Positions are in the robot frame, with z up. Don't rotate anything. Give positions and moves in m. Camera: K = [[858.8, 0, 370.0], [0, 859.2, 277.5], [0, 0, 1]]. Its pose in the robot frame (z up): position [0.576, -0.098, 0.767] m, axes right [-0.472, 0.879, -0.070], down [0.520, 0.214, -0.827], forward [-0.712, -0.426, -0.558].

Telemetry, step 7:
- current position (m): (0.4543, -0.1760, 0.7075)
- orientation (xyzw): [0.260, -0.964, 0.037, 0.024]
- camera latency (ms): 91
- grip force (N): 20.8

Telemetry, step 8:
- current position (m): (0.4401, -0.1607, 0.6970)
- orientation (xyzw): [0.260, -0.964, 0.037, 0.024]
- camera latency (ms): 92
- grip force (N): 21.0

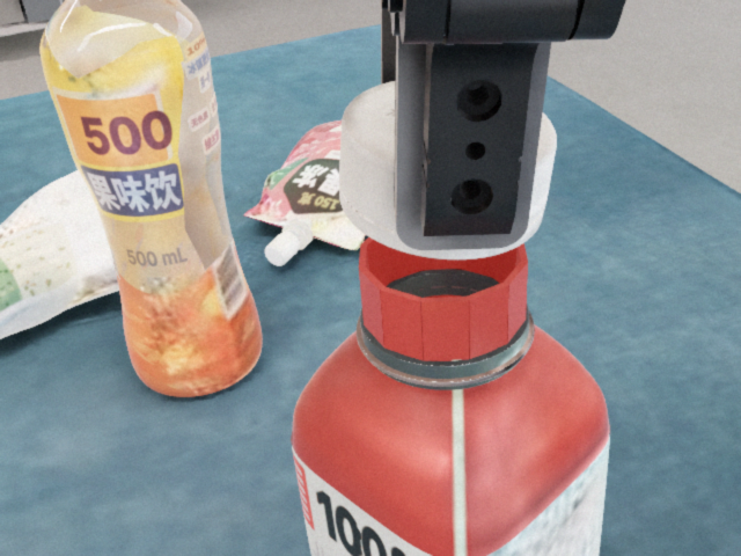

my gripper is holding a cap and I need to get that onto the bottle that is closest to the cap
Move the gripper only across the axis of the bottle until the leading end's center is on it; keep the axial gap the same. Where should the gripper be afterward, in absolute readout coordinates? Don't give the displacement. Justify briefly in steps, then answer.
Now at (0.4401, -0.1607, 0.6970)
Move by (0.0015, 0.0006, 0.0000)
x: 0.4401 + 0.0015 = 0.4416
y: -0.1607 + 0.0006 = -0.1601
z: 0.6970 + 0.0000 = 0.6970
So: (0.4416, -0.1601, 0.6970)
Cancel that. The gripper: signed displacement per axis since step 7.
(-0.0142, 0.0153, -0.0105)
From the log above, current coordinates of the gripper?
(0.4401, -0.1607, 0.6970)
